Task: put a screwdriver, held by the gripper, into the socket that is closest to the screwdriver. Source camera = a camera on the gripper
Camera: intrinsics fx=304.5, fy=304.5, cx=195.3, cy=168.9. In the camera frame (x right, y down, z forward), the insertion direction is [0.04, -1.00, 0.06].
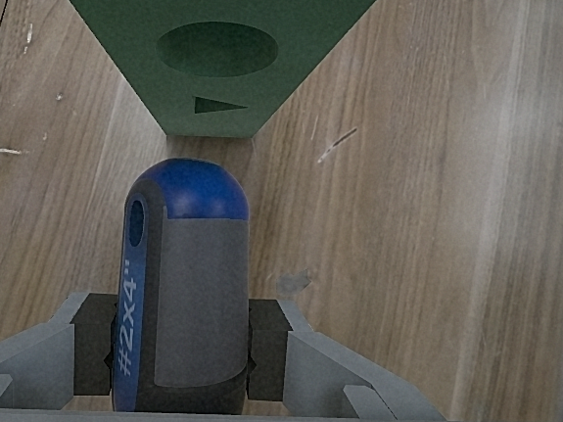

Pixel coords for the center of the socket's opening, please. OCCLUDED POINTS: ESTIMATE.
(216, 54)
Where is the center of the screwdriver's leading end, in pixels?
(189, 160)
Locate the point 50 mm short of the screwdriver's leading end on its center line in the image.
(181, 353)
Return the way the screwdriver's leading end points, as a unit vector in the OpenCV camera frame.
[0.04, -0.98, 0.18]
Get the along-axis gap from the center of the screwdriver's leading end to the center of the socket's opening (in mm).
30.5 mm
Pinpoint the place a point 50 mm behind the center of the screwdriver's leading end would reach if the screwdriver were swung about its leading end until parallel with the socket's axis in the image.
(181, 343)
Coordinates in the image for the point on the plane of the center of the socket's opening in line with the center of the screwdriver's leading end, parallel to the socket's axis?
(194, 56)
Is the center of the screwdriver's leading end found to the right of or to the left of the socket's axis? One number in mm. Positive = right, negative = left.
-6.3
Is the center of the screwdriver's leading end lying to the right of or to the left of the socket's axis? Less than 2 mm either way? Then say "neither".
Left
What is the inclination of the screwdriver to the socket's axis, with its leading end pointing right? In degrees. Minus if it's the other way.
0
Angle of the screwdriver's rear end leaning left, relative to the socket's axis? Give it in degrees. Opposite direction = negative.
0
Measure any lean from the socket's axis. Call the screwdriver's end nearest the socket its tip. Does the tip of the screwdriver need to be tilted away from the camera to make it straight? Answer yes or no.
no
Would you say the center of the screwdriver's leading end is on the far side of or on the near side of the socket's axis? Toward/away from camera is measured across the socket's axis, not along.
Far side
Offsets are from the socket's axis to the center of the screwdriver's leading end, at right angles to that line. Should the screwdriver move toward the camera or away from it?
toward
